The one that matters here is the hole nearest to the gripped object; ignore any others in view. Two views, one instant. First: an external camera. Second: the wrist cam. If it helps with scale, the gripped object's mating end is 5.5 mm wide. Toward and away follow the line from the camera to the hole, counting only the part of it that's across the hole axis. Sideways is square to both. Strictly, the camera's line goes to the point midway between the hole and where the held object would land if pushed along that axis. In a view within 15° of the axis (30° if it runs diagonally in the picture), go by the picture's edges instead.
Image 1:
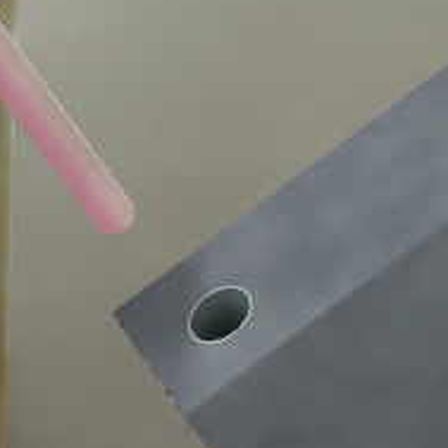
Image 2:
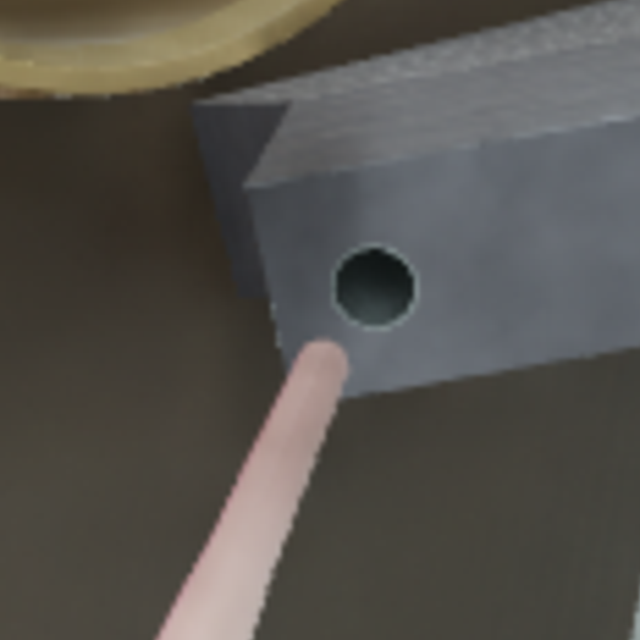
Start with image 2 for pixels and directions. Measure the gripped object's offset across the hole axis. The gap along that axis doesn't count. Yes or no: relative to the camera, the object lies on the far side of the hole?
Yes
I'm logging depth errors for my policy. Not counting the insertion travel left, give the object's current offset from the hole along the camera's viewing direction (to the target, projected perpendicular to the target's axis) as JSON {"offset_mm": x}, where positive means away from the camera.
{"offset_mm": 2.6}
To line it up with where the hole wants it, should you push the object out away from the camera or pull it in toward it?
Pull in
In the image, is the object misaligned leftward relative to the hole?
Yes
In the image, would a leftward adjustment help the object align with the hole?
No
